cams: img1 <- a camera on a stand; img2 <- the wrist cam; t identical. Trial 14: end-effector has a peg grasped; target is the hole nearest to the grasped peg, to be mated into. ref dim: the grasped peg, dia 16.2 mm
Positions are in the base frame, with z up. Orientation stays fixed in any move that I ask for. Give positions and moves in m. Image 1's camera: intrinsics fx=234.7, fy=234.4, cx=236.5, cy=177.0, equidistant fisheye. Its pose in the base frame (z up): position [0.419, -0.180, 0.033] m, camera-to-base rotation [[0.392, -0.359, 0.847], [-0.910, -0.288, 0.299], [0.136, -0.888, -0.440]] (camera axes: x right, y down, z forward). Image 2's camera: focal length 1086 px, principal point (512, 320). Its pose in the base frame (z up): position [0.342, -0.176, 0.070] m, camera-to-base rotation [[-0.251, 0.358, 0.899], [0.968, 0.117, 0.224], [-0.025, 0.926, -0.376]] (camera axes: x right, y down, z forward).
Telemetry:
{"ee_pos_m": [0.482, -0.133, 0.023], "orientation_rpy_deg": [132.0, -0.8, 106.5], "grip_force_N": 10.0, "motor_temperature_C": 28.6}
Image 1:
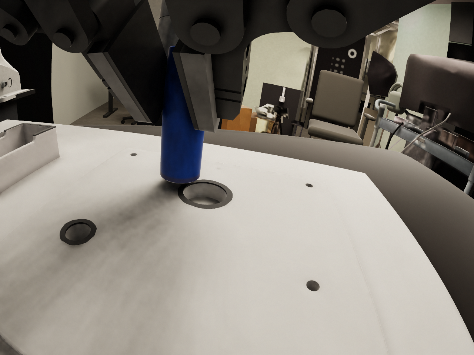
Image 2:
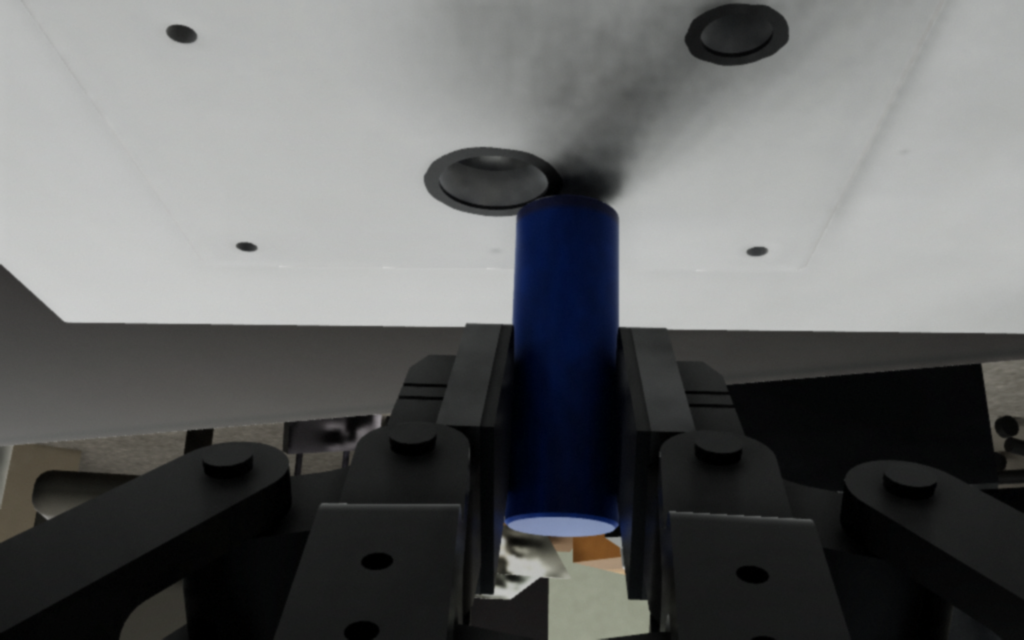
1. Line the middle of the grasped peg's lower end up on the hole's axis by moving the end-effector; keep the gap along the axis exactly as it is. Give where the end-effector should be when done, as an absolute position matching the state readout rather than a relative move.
[0.482, -0.145, 0.023]
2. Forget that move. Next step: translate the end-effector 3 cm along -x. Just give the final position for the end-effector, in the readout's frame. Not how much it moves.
[0.452, -0.133, 0.023]
